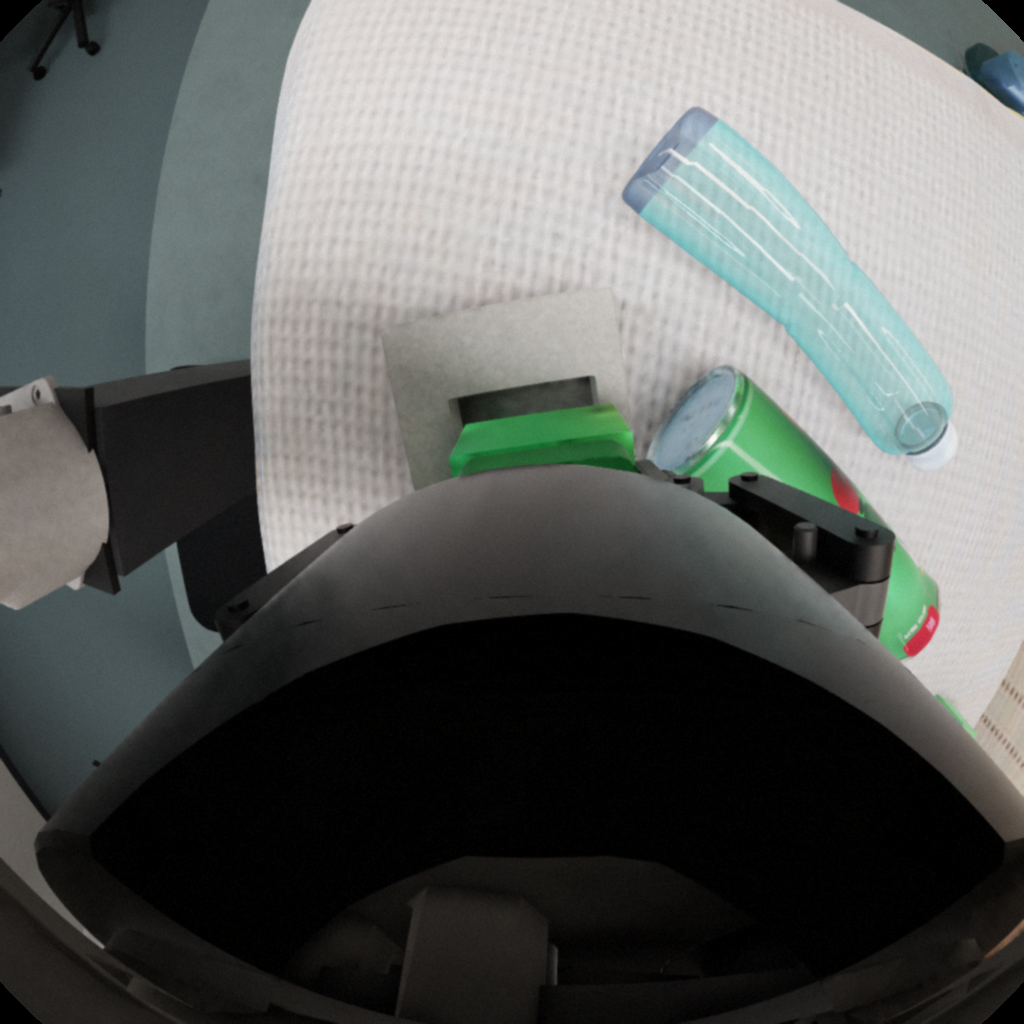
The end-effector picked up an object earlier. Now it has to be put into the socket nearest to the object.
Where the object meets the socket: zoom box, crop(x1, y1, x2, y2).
crop(390, 320, 730, 660)
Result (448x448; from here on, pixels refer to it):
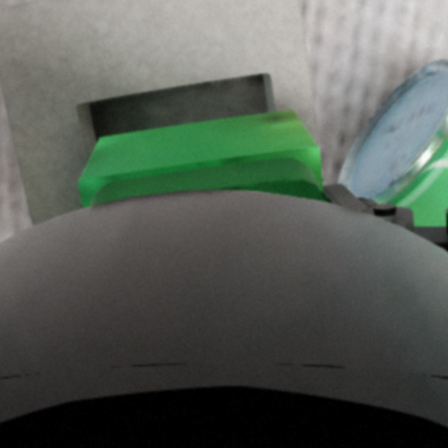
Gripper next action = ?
Swing the object's back end 6 degrees up in the image, pivoting on its leading end. Shift the object 7.1 mm left and 9.5 mm up in the image. Then slide it straight in.
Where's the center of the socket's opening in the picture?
(188, 182)
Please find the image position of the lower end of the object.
(209, 213)
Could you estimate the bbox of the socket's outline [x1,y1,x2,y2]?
[75, 72, 293, 283]
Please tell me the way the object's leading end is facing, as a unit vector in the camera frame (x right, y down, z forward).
[0.04, -0.44, 0.90]
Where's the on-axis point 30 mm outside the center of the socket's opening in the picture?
(187, 206)
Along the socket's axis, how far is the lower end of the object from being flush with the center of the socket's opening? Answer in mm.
Unclear from nearly end-on: probably 0 to 16 mm. A look from the side would help.
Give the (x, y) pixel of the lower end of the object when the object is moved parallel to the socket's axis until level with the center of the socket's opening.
(209, 210)
